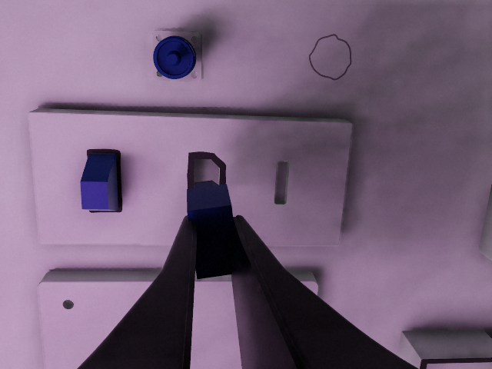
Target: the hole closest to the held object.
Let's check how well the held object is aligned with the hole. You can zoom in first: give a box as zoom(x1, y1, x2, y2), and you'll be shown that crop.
zoom(150, 140, 280, 270)
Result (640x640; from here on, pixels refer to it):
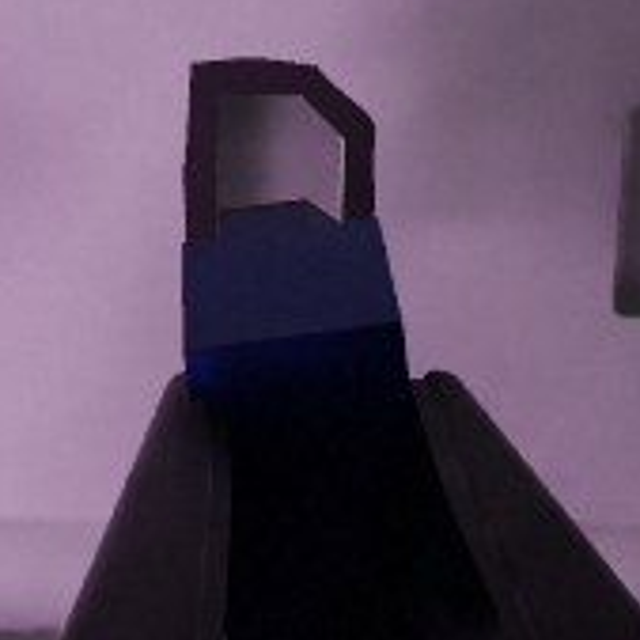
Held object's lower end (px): x=292, y=319
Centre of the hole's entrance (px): x=279, y=211
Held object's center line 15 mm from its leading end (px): x=304, y=418
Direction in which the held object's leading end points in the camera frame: [-0.12, -0.35, 0.93]
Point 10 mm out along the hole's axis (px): x=281, y=251
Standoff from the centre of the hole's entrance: 24.7 mm
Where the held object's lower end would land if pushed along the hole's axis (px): x=286, y=212
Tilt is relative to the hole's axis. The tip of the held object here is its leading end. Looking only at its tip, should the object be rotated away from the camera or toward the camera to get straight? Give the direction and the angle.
Away from the camera, 4°
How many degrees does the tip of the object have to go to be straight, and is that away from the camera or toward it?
4°, away from the camera
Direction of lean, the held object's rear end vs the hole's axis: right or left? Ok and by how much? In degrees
1 deg right
